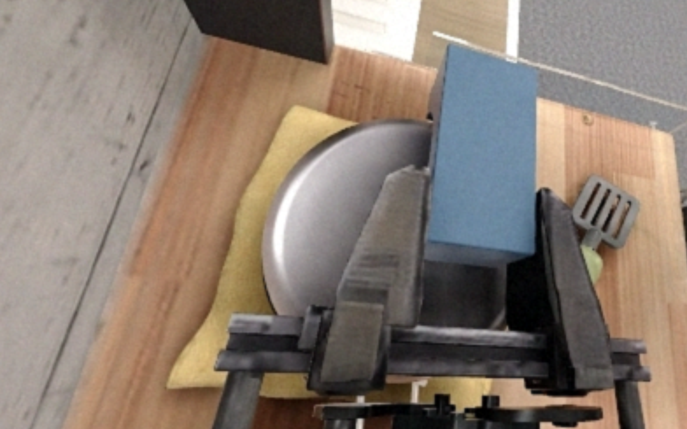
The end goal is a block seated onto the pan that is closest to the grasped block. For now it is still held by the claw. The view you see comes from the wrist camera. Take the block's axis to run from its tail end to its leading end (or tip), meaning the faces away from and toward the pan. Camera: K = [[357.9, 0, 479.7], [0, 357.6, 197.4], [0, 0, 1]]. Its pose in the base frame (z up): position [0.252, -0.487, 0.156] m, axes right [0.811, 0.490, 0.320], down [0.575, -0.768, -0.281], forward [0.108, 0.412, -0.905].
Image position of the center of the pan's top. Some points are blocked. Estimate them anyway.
(414, 234)

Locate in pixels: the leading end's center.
(460, 178)

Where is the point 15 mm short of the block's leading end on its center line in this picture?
(473, 162)

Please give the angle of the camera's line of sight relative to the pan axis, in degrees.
14

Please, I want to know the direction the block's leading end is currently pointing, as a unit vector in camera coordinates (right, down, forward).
[-0.33, 0.29, 0.90]

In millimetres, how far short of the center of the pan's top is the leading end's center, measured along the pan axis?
Hard to tell from nearly end-on: about 0 to 9 mm. A side view would settle it.

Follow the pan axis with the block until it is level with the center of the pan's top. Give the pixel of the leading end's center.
(459, 179)

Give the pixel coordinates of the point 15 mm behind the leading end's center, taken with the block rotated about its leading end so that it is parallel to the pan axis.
(473, 162)

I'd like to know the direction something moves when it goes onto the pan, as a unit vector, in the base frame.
[0.00, 0.00, -1.00]

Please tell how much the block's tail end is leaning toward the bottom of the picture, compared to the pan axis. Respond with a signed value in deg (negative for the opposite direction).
-1

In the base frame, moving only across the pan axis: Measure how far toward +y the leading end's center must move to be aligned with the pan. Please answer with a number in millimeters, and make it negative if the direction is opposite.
-26

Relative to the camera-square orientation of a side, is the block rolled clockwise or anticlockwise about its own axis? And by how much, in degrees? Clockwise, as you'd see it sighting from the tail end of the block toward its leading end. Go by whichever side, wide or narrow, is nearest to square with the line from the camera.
31° anticlockwise

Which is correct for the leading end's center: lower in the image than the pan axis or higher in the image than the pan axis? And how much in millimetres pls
21 mm higher

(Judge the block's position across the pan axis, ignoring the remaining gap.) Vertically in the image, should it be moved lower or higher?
Lower

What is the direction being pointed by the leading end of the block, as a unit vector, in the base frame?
[0.00, -0.02, -1.00]

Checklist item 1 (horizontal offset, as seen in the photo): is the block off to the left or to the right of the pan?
Right
